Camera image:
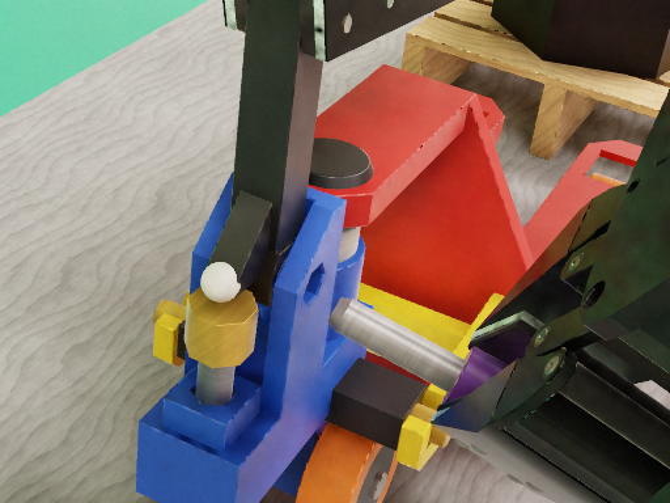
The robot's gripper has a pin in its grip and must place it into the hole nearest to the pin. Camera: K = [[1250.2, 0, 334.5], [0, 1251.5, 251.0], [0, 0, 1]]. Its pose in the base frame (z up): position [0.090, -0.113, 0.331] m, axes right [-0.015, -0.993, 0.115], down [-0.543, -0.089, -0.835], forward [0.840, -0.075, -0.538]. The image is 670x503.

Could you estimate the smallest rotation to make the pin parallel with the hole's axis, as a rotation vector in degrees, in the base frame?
[-12, 7, -8]
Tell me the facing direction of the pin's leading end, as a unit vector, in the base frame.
[0.32, 0.91, 0.26]
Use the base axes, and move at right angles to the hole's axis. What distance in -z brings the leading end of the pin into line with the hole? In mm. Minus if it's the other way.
-3.3
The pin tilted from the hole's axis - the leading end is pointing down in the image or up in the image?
Up
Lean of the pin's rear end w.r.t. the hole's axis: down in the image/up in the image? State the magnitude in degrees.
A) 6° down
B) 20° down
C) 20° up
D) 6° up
A
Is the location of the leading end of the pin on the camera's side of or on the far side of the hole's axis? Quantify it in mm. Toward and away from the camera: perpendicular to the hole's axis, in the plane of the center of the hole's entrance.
Far side, 1.1 mm
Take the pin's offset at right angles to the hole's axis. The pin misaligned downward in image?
Yes
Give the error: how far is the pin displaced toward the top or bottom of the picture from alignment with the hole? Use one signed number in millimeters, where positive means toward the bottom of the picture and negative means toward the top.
+3.3 mm
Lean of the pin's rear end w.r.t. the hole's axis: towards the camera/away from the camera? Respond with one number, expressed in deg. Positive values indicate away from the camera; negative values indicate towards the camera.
15
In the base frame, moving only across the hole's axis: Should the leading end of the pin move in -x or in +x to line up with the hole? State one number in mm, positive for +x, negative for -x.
1.0
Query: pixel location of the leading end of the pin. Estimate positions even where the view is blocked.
(334, 309)
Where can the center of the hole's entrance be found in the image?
(314, 285)
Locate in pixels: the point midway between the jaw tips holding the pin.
(514, 404)
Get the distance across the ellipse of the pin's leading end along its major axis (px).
33 px
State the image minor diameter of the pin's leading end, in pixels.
1 px
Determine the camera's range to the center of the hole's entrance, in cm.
27.3 cm
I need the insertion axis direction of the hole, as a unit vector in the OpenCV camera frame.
[-0.89, -0.35, 0.30]
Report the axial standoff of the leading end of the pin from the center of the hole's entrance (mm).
6.0 mm
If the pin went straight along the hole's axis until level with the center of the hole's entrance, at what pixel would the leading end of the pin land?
(309, 299)
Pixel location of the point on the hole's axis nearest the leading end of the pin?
(338, 295)
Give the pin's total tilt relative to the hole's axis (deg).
16°
